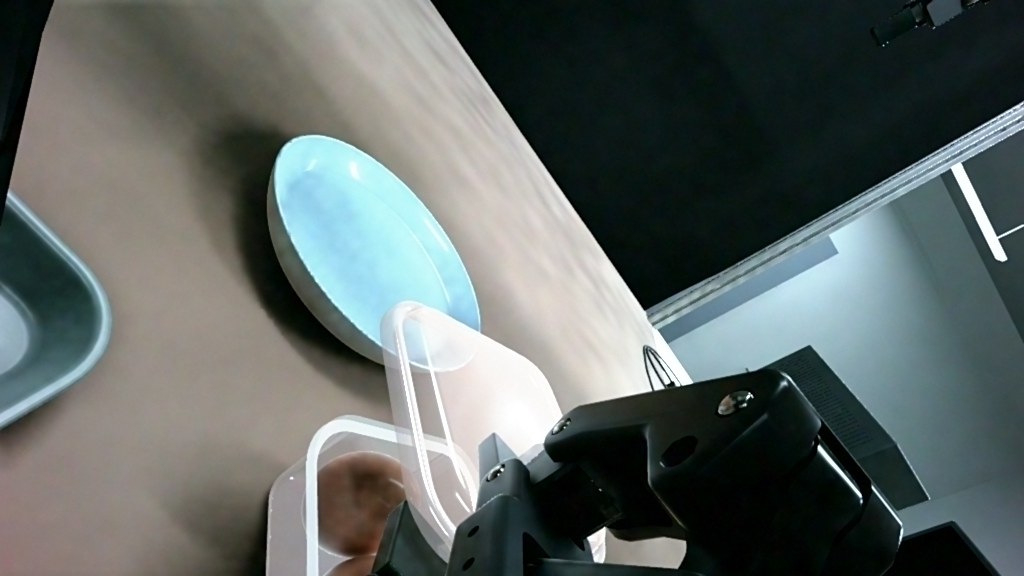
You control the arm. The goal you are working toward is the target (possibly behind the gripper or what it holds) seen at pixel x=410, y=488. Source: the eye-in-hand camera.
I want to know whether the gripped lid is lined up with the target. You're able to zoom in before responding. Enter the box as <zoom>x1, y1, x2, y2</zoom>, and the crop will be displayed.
<zoom>240, 116, 700, 576</zoom>
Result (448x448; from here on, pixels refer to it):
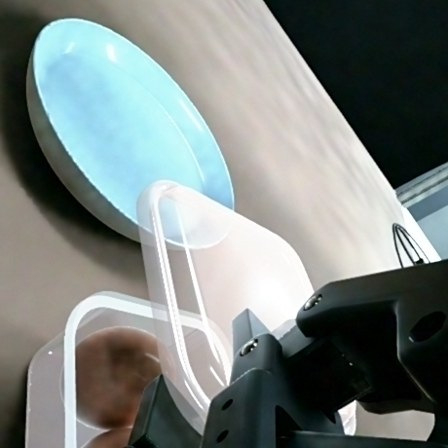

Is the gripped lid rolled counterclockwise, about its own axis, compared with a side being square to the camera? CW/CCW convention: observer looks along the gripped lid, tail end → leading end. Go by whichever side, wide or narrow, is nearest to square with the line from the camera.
No

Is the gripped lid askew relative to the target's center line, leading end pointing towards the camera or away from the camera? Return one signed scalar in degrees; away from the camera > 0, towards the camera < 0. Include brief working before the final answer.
Leading end at [246, 312]
10 mm back along its center line: [265, 299]
If it were straight, that would be at [266, 301]
The difference has a component of 0.1 px away from the camera
At about 1.15 px/mm, that's 0.1 / 1.15 = 0.1 mm
Its tail end leans asin(0.1 / 10) = 1° that way, so its leading end points towards the camera
So: -1

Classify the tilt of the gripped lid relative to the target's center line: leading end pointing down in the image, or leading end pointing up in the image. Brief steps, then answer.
Leading end at [246, 312]
10 mm back along its center line: [265, 299]
If it were straight, that would be at [266, 301]
The difference has a component of 2.6 px up in the image
At about 2.65 px/mm, that's 2.6 / 2.65 = 1.0 mm
Its tail end leans asin(1.0 / 10) = 6° that way, so its leading end points down in the image
So: Down

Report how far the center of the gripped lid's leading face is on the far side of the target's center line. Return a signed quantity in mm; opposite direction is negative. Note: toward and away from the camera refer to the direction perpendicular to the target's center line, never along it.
+6.6

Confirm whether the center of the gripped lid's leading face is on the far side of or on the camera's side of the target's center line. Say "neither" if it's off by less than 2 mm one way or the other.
Far side

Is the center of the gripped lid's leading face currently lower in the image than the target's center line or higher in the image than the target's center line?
Higher

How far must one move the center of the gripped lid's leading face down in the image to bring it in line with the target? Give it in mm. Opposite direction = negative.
+2.8

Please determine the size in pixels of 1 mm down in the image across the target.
2.5

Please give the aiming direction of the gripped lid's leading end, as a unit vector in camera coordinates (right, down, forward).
[-0.75, 0.59, 0.29]

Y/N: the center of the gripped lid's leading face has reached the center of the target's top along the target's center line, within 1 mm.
No

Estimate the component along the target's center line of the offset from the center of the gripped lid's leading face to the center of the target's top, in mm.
39.8 mm

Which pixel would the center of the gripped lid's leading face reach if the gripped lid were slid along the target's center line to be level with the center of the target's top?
[172, 351]
